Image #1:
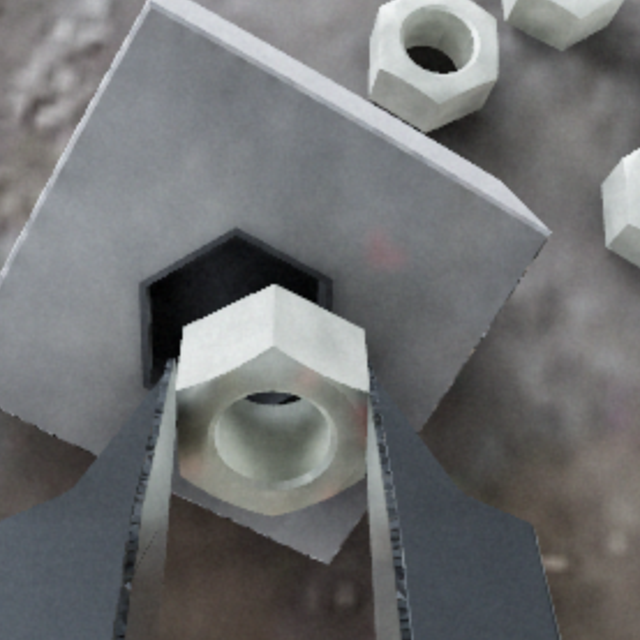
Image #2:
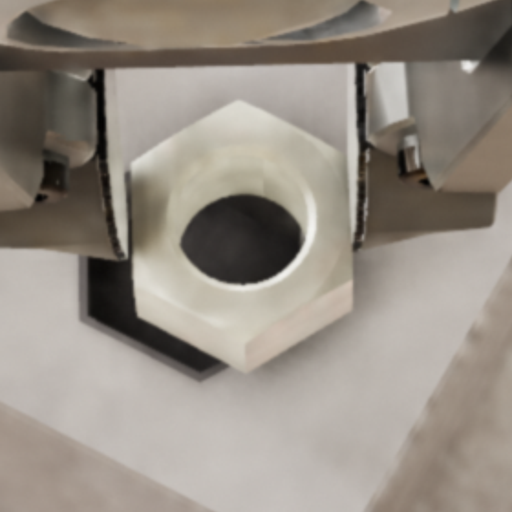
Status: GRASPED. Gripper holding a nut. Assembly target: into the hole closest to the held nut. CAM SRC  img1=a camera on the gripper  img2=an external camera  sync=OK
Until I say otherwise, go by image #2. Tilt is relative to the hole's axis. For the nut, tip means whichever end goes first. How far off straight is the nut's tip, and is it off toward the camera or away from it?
12.8°, away from the camera
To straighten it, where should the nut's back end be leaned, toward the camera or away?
It should be leaned away from the camera.
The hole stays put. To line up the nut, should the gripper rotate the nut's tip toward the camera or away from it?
Rotate the tip 12.8° toward the camera.
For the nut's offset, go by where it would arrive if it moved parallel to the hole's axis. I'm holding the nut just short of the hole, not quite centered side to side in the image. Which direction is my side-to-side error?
Rightward.
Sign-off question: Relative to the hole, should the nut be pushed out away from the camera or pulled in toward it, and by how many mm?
Out away from the camera, 1.5 mm
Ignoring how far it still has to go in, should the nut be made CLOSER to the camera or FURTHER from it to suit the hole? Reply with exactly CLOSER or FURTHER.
FURTHER
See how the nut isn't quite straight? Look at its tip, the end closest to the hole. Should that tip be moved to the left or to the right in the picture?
Left
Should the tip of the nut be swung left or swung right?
It should be swung left.
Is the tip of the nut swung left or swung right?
It's swung right.
